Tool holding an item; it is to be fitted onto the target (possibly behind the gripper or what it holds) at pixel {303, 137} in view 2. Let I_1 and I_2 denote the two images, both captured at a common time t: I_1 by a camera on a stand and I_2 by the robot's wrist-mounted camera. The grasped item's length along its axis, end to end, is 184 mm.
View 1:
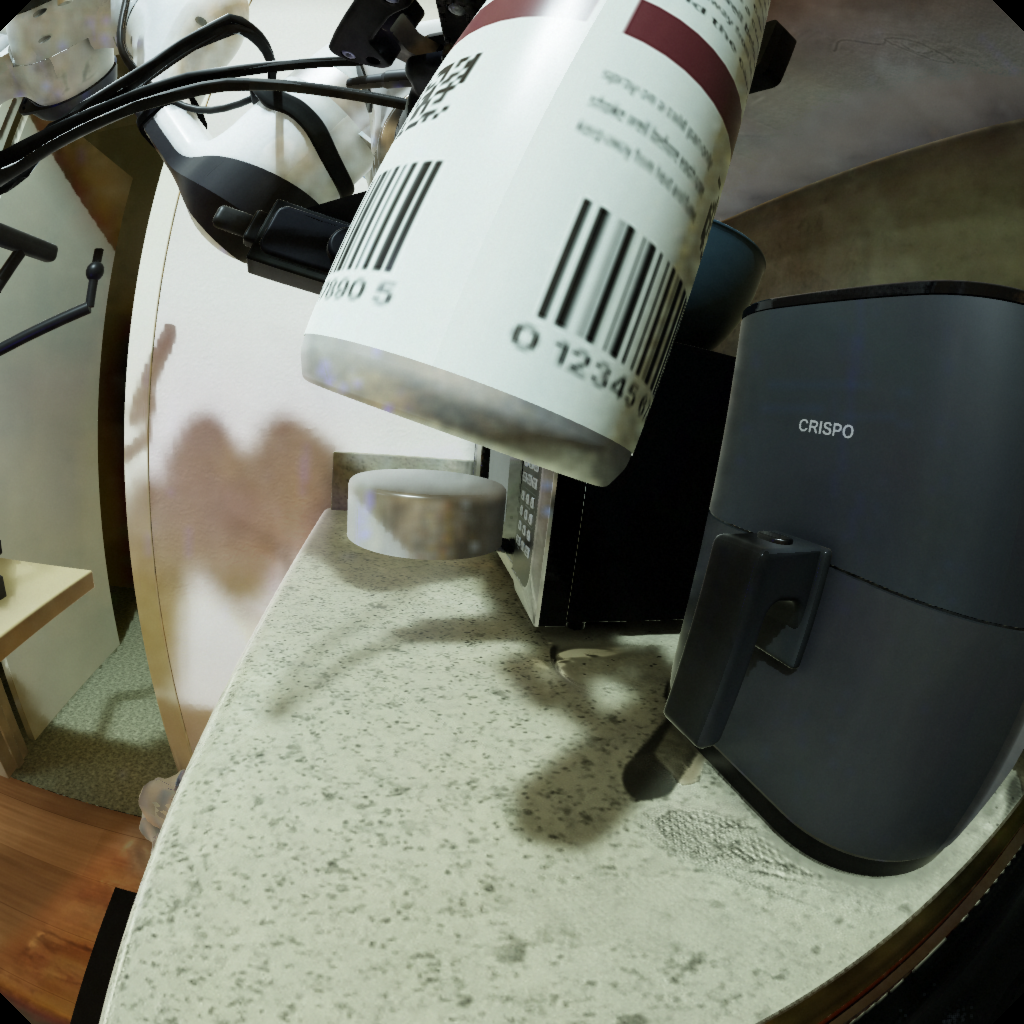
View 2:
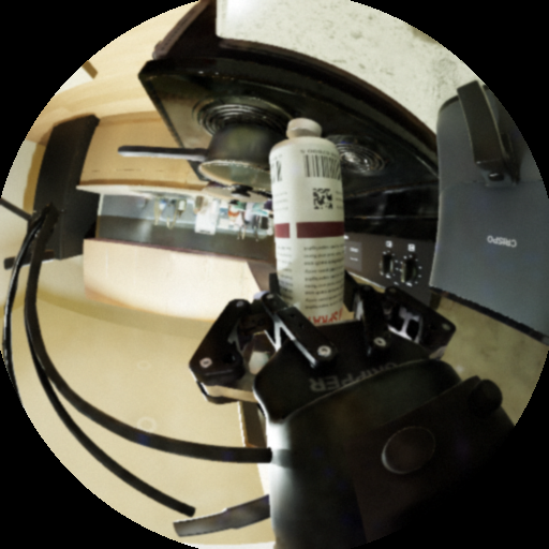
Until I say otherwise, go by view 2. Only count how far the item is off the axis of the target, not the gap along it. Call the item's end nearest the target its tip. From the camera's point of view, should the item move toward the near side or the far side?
Toward the near side.

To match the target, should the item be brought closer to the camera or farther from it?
Closer

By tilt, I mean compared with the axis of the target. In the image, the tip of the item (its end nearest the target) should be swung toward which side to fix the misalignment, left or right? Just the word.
right

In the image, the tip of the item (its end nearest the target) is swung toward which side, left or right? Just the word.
left

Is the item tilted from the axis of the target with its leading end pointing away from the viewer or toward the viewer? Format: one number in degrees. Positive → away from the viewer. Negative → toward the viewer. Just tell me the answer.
-4.4
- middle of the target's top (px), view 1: x=428, y=479
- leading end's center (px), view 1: x=455, y=430
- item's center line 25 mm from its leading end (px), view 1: x=512, y=284
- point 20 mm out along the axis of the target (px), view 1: x=439, y=356
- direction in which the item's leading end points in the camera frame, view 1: [-0.35, 0.93, 0.14]
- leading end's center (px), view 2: x=303, y=149
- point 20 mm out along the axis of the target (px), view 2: x=298, y=159
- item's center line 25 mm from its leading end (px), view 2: x=306, y=178
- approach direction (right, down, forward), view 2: [0.19, -0.96, -0.19]
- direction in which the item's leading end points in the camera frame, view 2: [-0.07, -0.97, -0.25]
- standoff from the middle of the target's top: 8 mm
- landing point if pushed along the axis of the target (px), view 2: x=305, y=140
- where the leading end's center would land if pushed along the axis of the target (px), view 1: x=450, y=484
